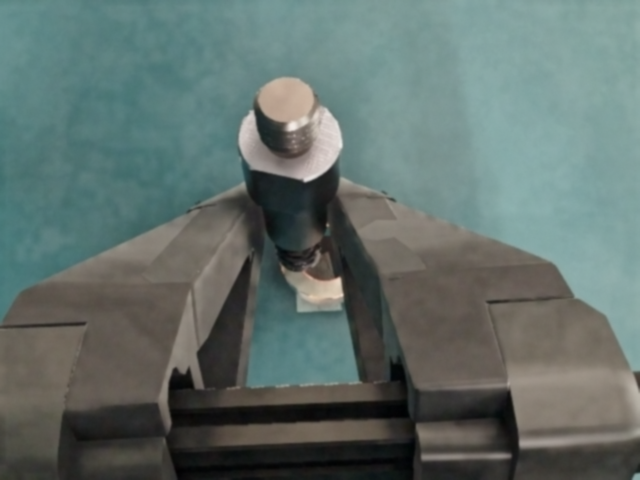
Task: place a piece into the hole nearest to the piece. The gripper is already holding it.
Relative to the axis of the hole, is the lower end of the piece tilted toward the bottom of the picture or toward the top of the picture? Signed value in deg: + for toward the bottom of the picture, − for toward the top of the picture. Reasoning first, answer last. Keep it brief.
Lower end at (299, 254)
50 mm back along its center line: (290, 152)
If it were straight, that would be at (279, 191)
The difference has a component of 39.8 px toward the top of the picture
At about 4.82 px/mm, that's 39.8 / 4.82 = 8.3 mm
Its top leans asin(8.3 / 50) = 10° that way, so its lower end points toward the bottom of the picture
Answer: 10
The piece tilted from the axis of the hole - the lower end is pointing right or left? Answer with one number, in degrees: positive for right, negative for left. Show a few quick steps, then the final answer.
Lower end at (299, 254)
50 mm back along its center line: (290, 152)
If it were straight, that would be at (279, 191)
The difference has a component of 10.2 px right
At about 5.12 px/mm, that's 10.2 / 5.12 = 2.0 mm
Its top leans asin(2.0 / 50) = 2° that way, so its lower end points left
Answer: -2
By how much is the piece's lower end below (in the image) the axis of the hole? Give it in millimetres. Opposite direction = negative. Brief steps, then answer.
Lower end at (299, 254), hole at (325, 253)
Gap along the axis ≈ 3.3 mm
Pushed straight in, it lands at (300, 257)
Its miss has a component of 4.0 px toward the bottom of the picture
Scale that way ≈ 3.6 px/mm
Offset = 4.0 / 3.6 = 1.1 mm
Answer: 1.1
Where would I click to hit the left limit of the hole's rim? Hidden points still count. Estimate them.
(296, 253)
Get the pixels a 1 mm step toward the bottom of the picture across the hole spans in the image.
3.6
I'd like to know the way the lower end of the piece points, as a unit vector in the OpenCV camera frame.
[0.00, 0.42, 0.91]
